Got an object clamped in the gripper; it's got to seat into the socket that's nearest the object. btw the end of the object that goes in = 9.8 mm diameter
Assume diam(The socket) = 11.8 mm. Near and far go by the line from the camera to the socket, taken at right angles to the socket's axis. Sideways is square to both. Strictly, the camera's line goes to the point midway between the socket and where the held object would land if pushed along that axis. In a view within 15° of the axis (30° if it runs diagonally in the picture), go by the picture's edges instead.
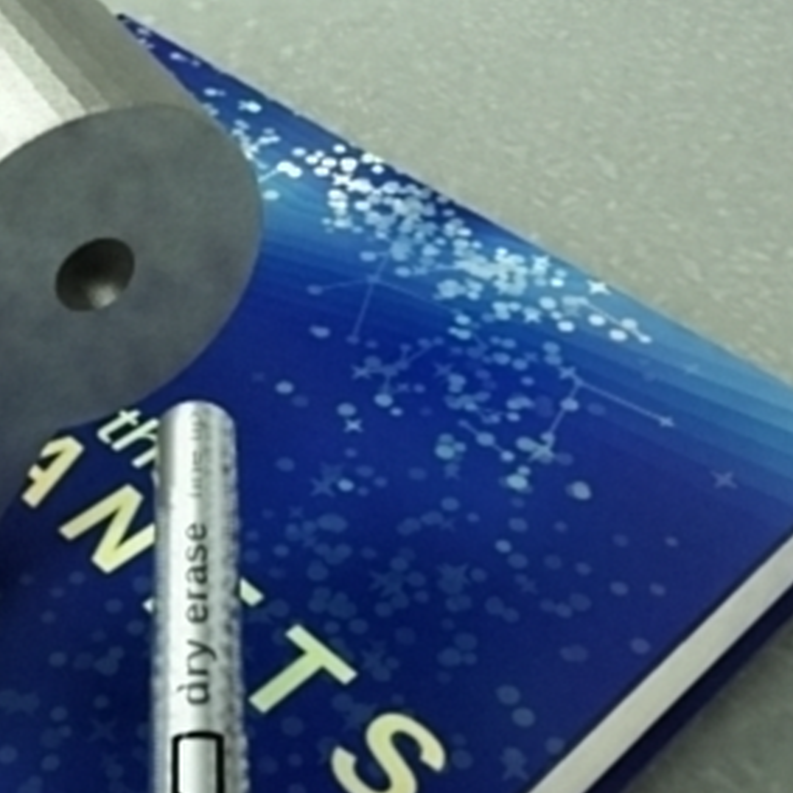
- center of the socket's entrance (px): [95, 274]
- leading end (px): [195, 427]
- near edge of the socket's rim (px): [76, 248]
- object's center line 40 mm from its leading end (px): [197, 703]
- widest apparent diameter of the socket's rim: 88 px
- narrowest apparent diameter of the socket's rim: 63 px
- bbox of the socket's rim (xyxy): [54, 237, 134, 311]
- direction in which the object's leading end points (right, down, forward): [-0.02, -0.50, 0.87]
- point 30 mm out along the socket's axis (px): [197, 411]
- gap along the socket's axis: 27.5 mm
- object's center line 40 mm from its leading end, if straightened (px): [369, 664]
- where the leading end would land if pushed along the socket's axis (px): [103, 302]

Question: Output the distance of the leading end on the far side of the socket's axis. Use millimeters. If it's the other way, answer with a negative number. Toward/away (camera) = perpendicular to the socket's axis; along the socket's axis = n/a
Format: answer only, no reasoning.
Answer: 5.0

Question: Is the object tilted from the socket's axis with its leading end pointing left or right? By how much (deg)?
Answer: right, 24 degrees

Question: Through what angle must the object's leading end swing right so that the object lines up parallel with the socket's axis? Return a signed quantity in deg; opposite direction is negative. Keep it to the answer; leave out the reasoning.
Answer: -24
